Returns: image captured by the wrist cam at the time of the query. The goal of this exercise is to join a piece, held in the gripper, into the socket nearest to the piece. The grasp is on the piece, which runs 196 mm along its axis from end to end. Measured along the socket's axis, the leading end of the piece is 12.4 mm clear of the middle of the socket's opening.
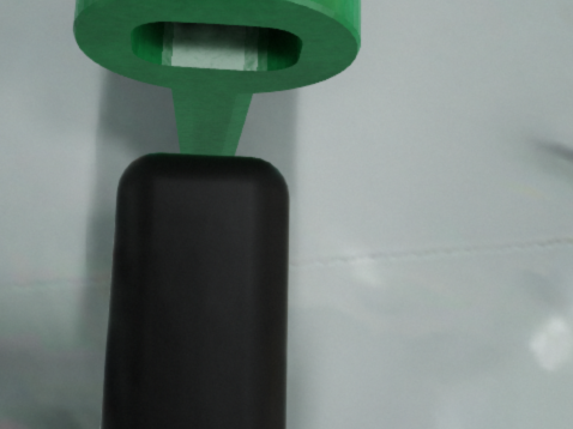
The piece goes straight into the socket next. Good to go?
Yes. It's lined up and straight, so push it straight in.
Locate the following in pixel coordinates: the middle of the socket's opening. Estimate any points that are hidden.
(215, 47)
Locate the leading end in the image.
(204, 162)
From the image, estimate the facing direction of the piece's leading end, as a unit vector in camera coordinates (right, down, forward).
[0.05, -0.92, 0.38]
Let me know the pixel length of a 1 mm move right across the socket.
9.6
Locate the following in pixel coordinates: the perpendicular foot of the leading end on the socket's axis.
(209, 162)
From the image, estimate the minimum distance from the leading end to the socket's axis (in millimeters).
1 mm
